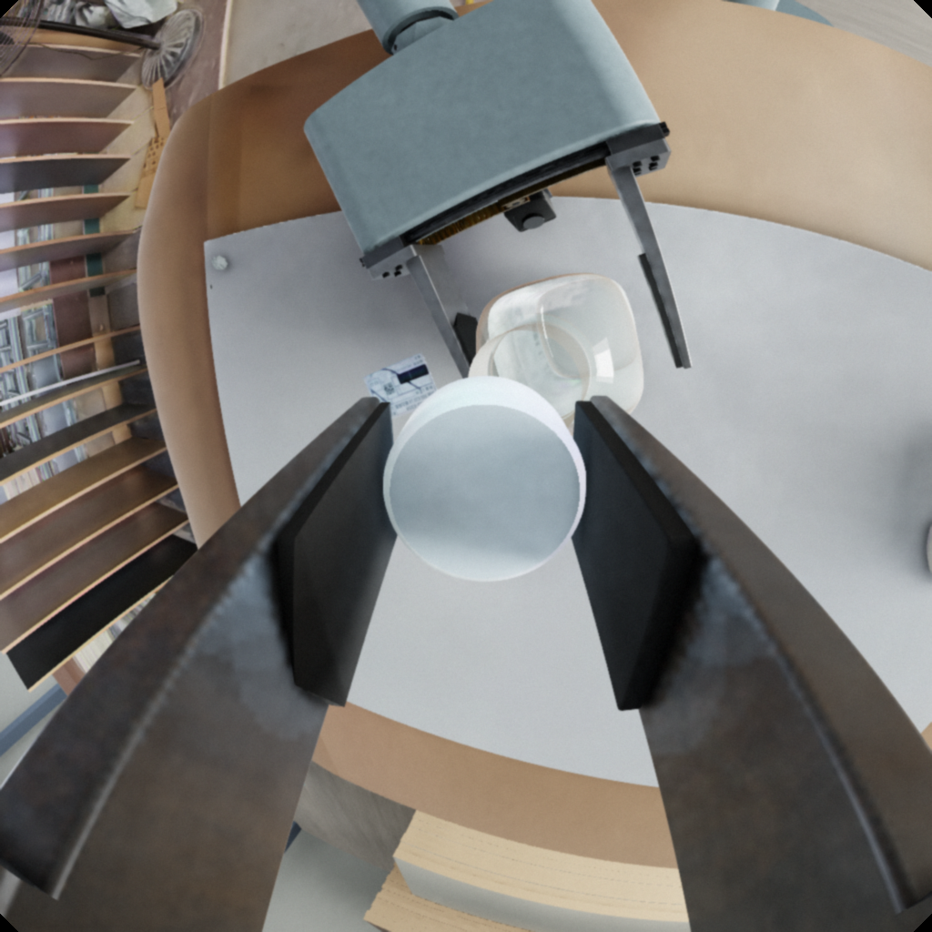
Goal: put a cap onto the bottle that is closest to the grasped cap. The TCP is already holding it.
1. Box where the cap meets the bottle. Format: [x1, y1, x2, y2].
[340, 200, 710, 570]
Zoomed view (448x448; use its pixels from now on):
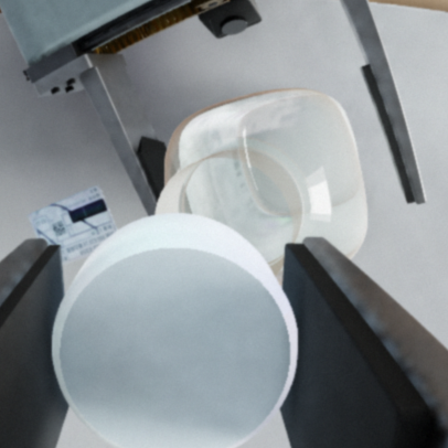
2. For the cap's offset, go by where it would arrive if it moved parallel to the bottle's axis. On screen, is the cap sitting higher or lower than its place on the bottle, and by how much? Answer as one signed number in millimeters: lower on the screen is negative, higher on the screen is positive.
-9 mm
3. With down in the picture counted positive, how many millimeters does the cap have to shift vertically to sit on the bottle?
-9 mm
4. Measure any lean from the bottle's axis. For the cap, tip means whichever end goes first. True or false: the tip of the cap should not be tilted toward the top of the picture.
False
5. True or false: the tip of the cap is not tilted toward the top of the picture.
True
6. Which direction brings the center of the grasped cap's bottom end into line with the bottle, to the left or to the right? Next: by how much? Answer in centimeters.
0.0 cm
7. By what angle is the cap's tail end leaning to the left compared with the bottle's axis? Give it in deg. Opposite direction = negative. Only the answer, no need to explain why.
-17.9
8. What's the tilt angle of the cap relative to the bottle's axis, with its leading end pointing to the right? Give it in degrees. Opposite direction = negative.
-17.9
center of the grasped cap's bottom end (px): x=175, y=315
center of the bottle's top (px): x=222, y=228
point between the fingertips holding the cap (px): x=175, y=320
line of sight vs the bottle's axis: 19.1 deg
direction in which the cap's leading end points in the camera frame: [0.05, -0.35, 0.94]
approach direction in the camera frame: [0.35, -0.39, 0.85]
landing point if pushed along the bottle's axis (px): x=218, y=263
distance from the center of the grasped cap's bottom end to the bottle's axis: 0.9 cm
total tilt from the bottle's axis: 18.3 deg
